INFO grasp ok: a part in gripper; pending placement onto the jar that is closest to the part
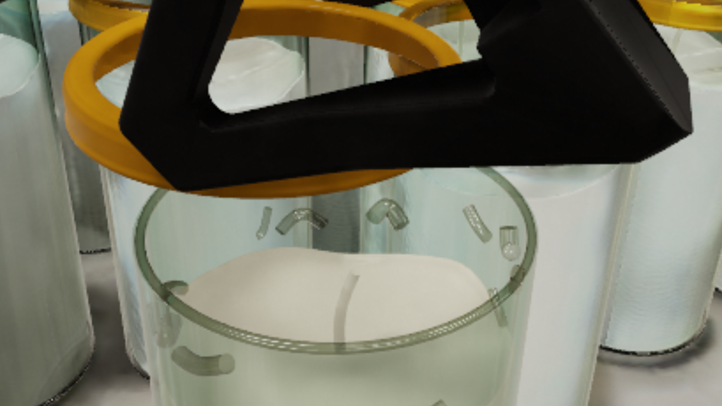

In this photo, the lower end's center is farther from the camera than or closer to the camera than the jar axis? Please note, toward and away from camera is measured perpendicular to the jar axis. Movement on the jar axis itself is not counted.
Farther
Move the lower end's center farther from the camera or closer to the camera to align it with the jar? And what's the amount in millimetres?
Closer, 27.7 mm
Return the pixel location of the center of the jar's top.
[341, 215]
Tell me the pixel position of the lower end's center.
[274, 100]
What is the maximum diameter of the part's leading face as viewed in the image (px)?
401 px
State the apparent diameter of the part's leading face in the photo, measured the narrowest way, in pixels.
167 px
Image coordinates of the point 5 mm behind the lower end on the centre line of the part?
[273, 77]
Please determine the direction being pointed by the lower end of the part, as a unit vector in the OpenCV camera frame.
[-0.06, 0.88, 0.47]
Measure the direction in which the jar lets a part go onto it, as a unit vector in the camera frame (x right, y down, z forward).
[-0.06, 0.88, 0.48]
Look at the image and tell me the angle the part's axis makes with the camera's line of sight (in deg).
65°
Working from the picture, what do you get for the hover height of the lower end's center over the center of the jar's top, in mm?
9.2 mm
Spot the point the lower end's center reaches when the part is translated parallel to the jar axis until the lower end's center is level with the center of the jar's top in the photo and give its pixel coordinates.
[275, 142]
